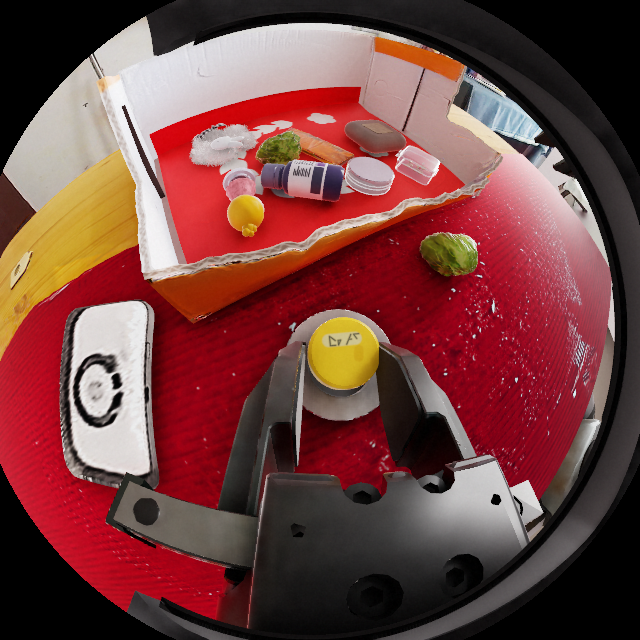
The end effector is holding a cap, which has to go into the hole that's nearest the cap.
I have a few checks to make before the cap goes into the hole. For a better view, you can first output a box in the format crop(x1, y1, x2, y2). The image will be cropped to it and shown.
crop(270, 290, 420, 440)
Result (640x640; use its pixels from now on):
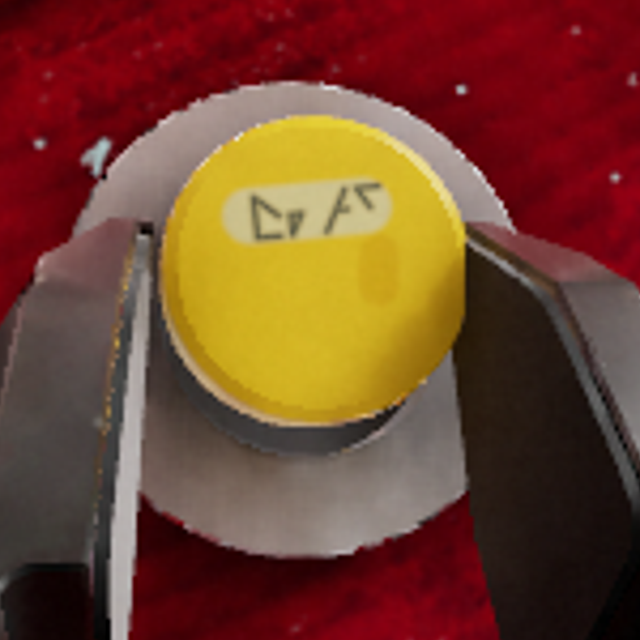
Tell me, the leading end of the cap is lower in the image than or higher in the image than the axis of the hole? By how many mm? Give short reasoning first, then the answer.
Leading end at [305, 281], hole at [305, 310]
Gap along the axis ≈ 3.1 mm
Pushed straight in, it lands at [301, 286]
Its miss has a component of 23.5 px toward the top of the picture
Scale that way ≈ 8.93 px/mm
Offset = 23.5 / 8.93 = 2.6 mm
=> Higher, 2.6 mm
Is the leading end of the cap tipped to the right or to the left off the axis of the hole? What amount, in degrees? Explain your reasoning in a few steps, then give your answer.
Leading end at [305, 281]
10 mm back along its center line: [318, 267]
If it were straight, that would be at [323, 261]
The difference has a component of 5.4 px to the left
At about 10.03 px/mm, that's 5.4 / 10.03 = 0.5 mm
Its tail end leans asin(0.5 / 10) = 3° that way, so its leading end points to the right
=> Right, 3°
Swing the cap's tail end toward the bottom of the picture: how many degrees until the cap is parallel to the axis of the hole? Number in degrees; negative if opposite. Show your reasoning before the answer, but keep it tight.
Leading end at [305, 281]
10 mm back along its center line: [318, 267]
If it were straight, that would be at [323, 261]
The difference has a component of 6.2 px toward the bottom of the picture
At about 9.97 px/mm, that's 6.2 / 9.97 = 0.6 mm
Its tail end leans asin(0.6 / 10) = 3° that way, so its leading end points toward the top of the picture
=> -3
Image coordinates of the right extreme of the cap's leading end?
[447, 280]
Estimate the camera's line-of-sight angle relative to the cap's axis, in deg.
10°
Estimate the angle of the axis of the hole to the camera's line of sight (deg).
14°
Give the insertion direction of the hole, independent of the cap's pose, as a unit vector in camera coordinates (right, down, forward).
[-0.09, 0.34, 0.94]
